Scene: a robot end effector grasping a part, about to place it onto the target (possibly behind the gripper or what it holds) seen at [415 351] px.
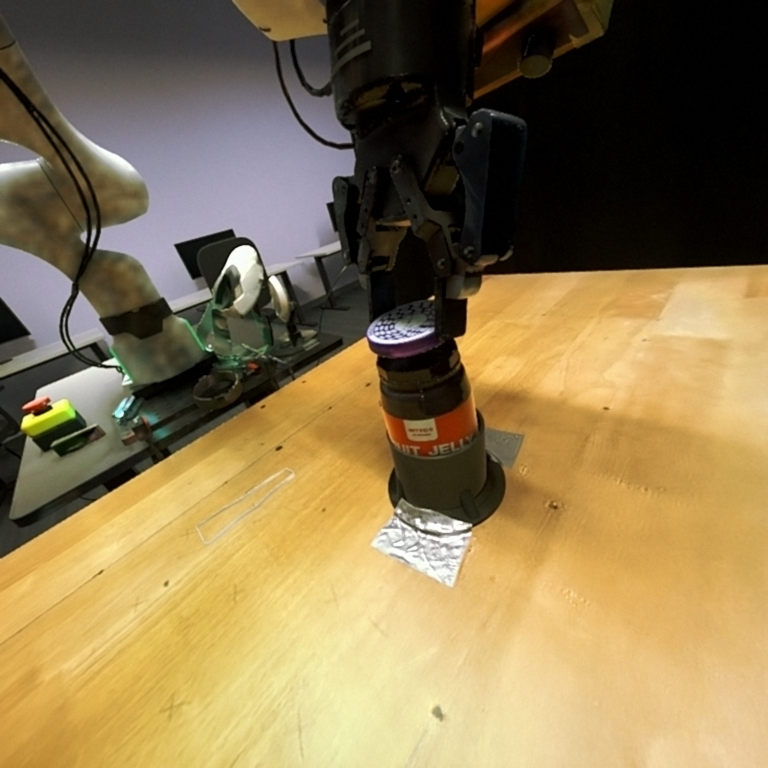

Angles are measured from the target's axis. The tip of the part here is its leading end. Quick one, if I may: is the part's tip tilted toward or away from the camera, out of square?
Away

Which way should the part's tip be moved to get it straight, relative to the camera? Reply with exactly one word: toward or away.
toward

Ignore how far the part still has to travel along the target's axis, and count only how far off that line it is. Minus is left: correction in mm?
-1 mm

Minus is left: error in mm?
1 mm

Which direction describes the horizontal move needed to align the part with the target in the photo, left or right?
Left

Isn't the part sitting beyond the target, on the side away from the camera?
Yes

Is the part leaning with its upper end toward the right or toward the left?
Its upper end is leaning toward the left.
